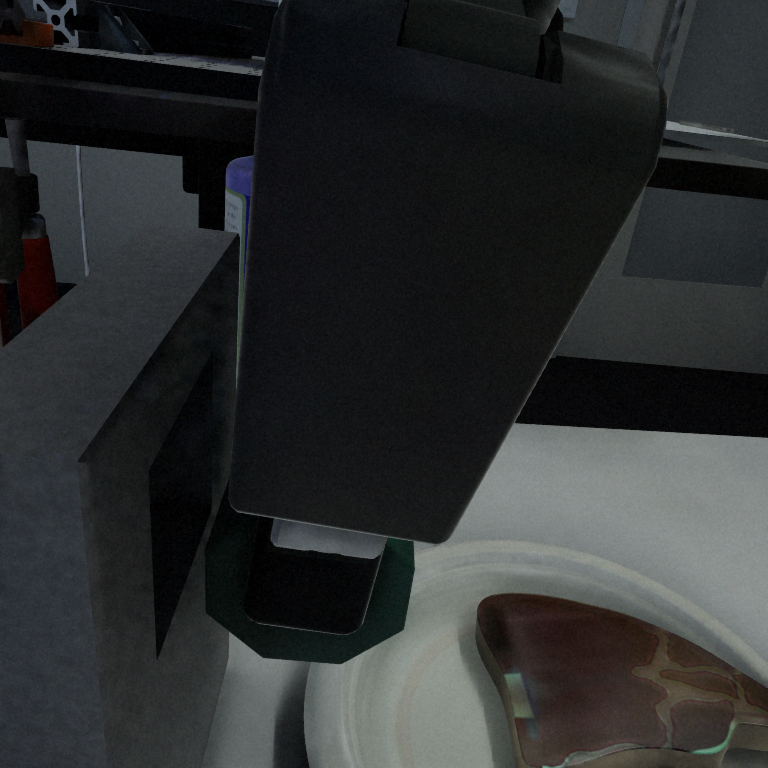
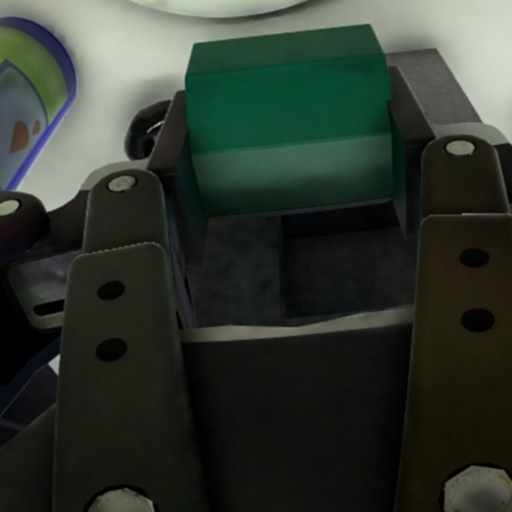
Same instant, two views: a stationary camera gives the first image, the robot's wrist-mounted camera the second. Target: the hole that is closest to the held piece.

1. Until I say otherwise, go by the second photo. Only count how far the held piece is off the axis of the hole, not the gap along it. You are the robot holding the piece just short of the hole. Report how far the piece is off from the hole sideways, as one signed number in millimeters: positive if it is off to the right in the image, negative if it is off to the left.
-15.1 mm
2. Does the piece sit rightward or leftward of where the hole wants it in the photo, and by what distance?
Leftward, 15.1 mm
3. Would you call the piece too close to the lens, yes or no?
No
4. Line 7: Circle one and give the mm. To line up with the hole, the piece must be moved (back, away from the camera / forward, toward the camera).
Forward, toward the camera, 14.9 mm
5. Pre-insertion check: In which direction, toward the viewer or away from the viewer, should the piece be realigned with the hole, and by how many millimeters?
Toward the viewer, 14.9 mm
